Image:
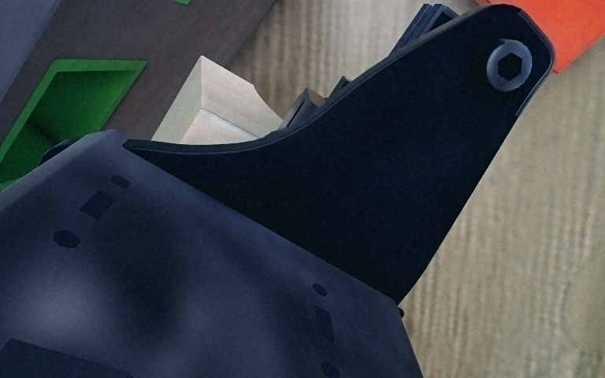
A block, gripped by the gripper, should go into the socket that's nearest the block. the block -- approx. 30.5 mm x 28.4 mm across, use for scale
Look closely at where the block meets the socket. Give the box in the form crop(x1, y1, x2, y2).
crop(0, 0, 360, 360)
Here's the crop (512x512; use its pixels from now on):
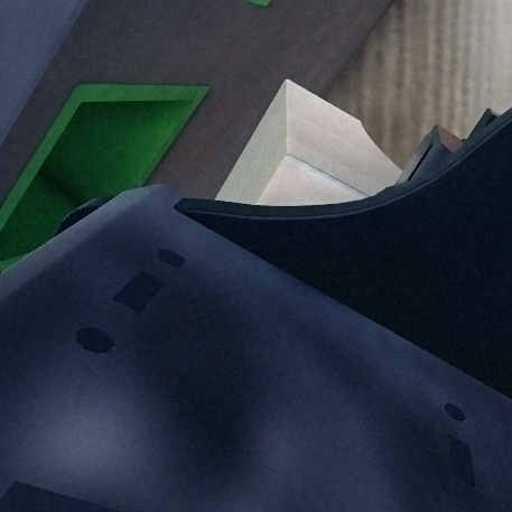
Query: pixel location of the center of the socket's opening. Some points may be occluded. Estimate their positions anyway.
(94, 176)
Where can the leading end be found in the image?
(239, 188)
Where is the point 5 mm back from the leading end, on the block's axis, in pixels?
(268, 201)
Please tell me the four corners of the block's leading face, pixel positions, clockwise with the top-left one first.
(285, 77), (288, 151), (189, 311), (204, 214)
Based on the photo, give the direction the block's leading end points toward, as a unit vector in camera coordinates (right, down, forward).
[-0.80, -0.39, -0.46]
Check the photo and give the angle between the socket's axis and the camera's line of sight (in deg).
67.6
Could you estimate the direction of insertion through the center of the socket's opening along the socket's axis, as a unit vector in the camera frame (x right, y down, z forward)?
[-0.75, -0.66, -0.03]
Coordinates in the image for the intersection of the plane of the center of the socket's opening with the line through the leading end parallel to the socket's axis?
(142, 103)
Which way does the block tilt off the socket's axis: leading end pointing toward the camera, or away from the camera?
Toward
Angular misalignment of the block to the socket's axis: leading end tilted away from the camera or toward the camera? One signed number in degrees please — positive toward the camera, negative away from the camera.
24.0
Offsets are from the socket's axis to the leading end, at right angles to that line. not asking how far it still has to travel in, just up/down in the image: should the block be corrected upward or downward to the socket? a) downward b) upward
a
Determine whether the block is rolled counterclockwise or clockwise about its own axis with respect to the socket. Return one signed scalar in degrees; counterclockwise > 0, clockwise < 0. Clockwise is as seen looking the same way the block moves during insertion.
5.3
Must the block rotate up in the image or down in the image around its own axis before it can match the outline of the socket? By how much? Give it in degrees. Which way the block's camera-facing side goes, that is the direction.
5.3 degrees up
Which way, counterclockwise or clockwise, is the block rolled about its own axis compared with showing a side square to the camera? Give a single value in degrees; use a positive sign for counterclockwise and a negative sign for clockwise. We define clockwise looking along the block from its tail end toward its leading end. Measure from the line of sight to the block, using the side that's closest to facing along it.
26.6
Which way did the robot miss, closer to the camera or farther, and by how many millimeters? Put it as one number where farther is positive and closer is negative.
-6.6 mm
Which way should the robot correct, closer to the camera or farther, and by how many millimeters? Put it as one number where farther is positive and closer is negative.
+6.6 mm
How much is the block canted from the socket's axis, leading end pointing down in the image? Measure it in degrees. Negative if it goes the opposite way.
17.5
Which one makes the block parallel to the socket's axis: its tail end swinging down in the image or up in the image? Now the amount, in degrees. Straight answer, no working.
17.5 degrees down
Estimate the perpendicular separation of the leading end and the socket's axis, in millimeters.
15.3
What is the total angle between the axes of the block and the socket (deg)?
29.4
